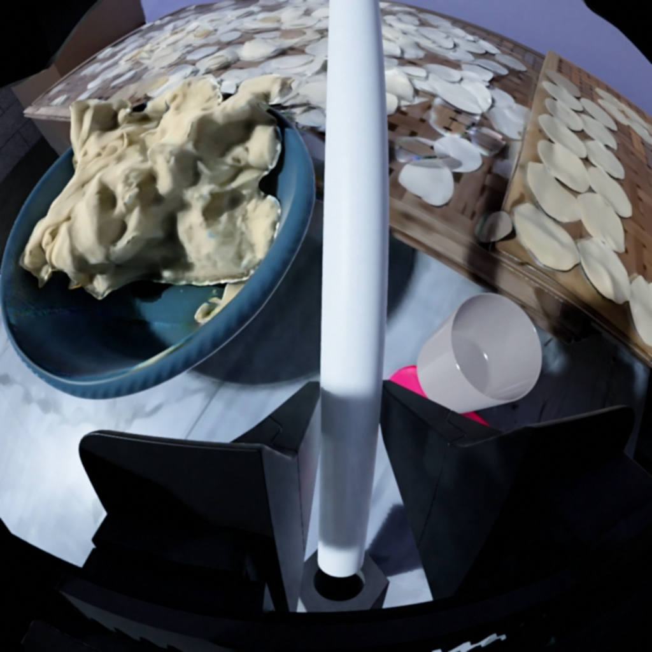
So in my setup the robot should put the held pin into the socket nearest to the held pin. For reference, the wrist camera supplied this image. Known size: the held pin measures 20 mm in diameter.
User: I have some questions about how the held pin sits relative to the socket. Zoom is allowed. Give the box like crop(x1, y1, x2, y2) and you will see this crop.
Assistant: crop(240, 400, 460, 620)
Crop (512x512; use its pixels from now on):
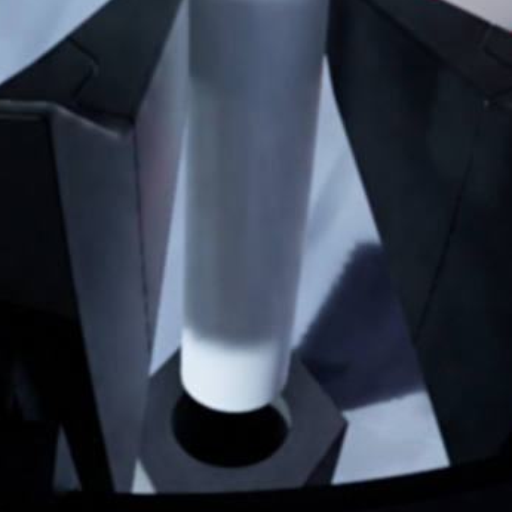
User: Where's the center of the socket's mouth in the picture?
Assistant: (230,419)
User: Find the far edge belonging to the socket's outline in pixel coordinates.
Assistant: (232,375)
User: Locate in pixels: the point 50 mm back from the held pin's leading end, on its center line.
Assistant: (248,177)
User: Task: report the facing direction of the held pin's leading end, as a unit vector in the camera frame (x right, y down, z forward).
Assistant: [-0.02, 0.99, 0.15]
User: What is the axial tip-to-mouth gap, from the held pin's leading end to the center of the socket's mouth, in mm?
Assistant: 9 mm
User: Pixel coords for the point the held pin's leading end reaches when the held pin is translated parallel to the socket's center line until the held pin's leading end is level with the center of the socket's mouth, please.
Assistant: (233,396)
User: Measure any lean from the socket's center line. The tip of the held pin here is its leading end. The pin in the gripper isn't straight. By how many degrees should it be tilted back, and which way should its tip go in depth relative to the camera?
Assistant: 6°, tip away from the camera
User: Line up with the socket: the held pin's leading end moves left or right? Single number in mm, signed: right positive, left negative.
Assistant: 0
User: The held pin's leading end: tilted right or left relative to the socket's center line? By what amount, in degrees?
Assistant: left, 1°
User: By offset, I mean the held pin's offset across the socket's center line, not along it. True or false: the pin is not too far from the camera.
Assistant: False
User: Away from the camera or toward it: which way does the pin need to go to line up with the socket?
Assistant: toward
